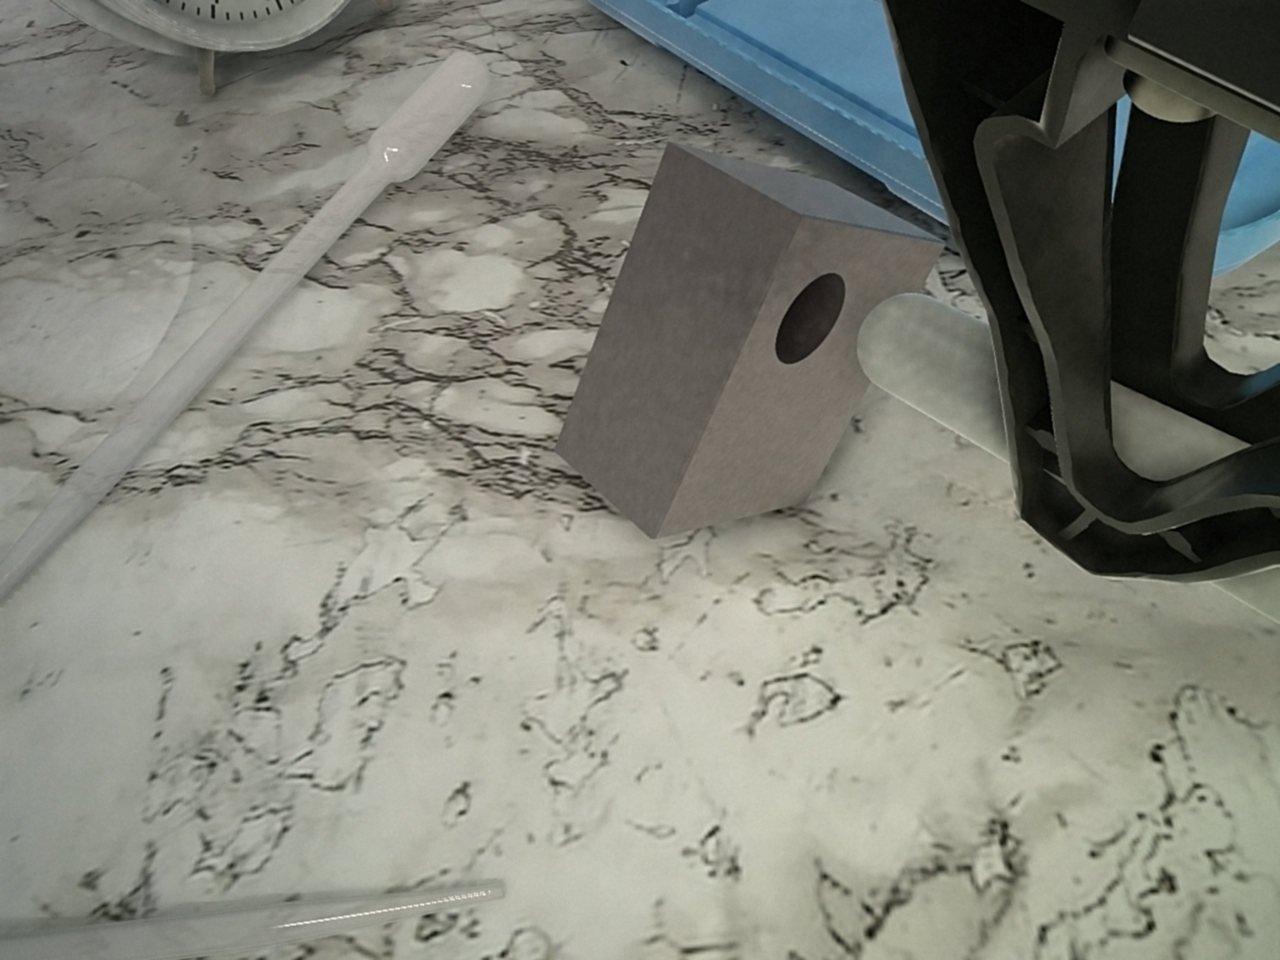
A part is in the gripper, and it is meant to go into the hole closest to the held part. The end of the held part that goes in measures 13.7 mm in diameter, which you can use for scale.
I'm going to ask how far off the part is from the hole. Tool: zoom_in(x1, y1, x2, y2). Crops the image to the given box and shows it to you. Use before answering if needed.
zoom_in(720, 10, 1280, 570)
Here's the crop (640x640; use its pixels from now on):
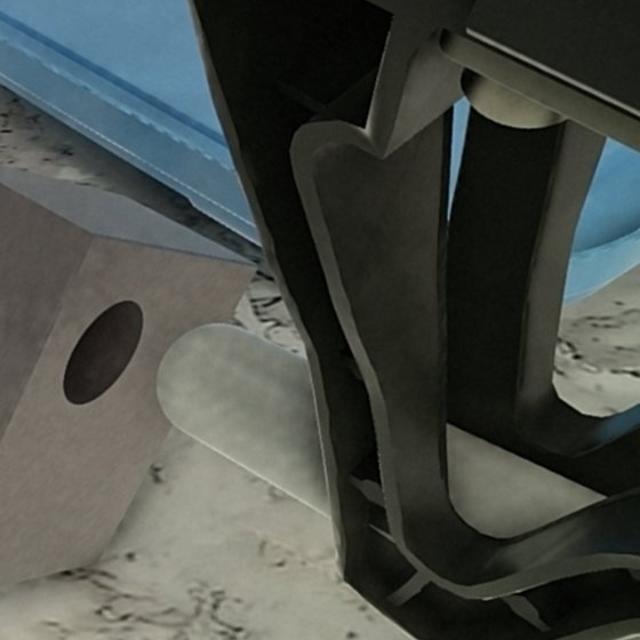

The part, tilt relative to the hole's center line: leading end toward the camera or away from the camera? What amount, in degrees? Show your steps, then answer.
If it were straight, the part would be seen about 65° from end-on
It's seen about 64° from end-on
Its rear end leans 65 - 64 = 1° toward the camera, so its leading end points away from the camera
Final answer: Away, 1°

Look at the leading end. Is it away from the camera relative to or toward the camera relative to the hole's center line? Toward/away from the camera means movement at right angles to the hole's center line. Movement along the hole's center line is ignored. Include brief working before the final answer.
Leading end at [169, 358], hole at [103, 354]
Gap along the axis ≈ 9.0 mm
Pushed straight in, it lands at [114, 324]
Its miss has a component of 7.1 px toward the camera
Scale that way ≈ 3.72 px/mm
Offset = 7.1 / 3.72 = 1.9 mm
Final answer: Toward

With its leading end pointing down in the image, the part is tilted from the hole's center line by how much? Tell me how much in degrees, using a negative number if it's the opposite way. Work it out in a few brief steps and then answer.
Leading end at [169, 358]
30 mm back along its center line: [396, 477]
If it were straight, that would be at [388, 490]
The difference has a component of 15.7 px up in the image
At about 9.81 px/mm, that's 15.7 / 9.81 = 1.6 mm
Its rear end leans asin(1.6 / 30) = 3° that way, so its leading end points down in the image
Final answer: +3

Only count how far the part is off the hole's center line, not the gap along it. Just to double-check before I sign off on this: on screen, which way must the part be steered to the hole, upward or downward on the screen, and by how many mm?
Downward, 3.8 mm

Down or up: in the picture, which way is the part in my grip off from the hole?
up
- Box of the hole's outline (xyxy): [63, 300, 143, 404]
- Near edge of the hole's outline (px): [79, 339]
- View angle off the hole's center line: 62°
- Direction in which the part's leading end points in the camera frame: [-0.67, -0.52, 0.54]
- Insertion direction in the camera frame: [-0.65, -0.56, 0.51]
